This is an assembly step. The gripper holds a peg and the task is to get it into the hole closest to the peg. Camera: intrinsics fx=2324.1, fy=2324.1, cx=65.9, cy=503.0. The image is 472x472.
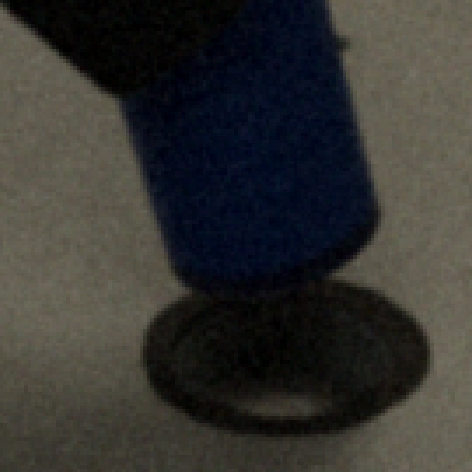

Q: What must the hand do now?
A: Swing the peg's upper end 14° right, pivoting on its lower end. Then push it straight in.
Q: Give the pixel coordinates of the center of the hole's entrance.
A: (282, 351)
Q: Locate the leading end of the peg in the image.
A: (275, 241)
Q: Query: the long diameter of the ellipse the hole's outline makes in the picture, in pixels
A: 222 px
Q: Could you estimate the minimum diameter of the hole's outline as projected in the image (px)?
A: 127 px
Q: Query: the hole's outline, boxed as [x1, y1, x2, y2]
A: [171, 290, 392, 417]
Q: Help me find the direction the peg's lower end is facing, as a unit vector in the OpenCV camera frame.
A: [0.29, 0.77, 0.57]
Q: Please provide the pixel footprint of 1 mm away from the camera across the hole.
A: 7.4
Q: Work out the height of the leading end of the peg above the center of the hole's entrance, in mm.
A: 9.9 mm
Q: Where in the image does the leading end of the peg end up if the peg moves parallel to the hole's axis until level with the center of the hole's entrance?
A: (276, 351)
